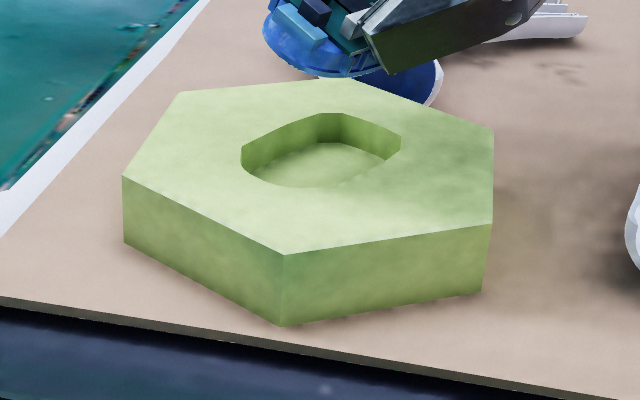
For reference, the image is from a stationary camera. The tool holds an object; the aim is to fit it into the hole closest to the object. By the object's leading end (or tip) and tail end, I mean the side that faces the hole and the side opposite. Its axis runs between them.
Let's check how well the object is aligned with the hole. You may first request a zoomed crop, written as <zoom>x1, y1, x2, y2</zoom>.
<zoom>150, 0, 480, 330</zoom>
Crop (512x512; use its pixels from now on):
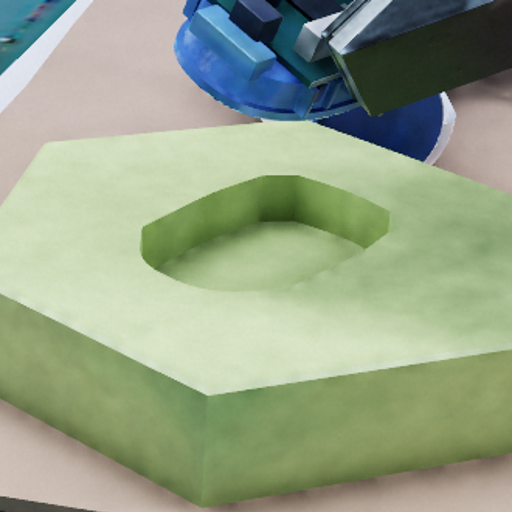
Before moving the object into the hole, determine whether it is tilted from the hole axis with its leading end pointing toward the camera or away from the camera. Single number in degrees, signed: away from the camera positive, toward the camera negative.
13
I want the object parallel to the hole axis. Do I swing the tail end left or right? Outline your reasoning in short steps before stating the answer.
Leading end at (283, 63)
10 mm back along its center line: (303, 18)
If it were straight, that would be at (287, 9)
The difference has a component of 16.9 px right
At about 5.79 px/mm, that's 16.9 / 5.79 = 2.9 mm
Its tail end leans asin(2.9 / 10) = 17° that way, so its leading end points left
=> Left
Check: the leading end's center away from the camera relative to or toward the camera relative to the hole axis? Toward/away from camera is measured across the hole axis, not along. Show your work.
Leading end at (283, 63), hole at (263, 231)
Gap along the axis ≈ 31.8 mm
Pushed straight in, it lands at (271, 225)
Its miss has a component of 6.8 px away from the camera
Scale that way ≈ 2.4 px/mm
Offset = 6.8 / 2.4 = 2.8 mm
=> Away
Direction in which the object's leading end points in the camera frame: [-0.34, 0.69, 0.64]
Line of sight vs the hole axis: 64°
